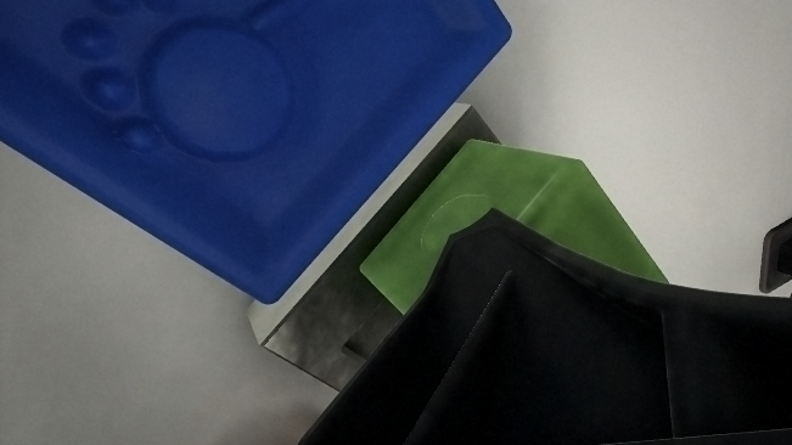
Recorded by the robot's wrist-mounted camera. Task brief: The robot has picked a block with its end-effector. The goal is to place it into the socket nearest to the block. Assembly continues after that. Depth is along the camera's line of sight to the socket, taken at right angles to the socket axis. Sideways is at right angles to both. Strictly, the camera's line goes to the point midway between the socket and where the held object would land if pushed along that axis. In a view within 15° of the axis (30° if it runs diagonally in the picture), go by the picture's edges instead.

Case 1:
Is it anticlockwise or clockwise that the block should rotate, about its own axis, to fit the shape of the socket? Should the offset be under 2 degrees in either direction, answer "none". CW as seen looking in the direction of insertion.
none

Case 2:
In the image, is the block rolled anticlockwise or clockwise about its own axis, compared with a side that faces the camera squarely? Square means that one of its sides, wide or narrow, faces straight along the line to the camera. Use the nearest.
Clockwise
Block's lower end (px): (466, 250)
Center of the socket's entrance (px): (446, 325)
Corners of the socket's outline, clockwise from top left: (450, 220), (533, 306), (442, 417), (339, 350)
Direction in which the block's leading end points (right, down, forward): [-0.48, -0.30, 0.83]
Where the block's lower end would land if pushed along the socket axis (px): (460, 247)
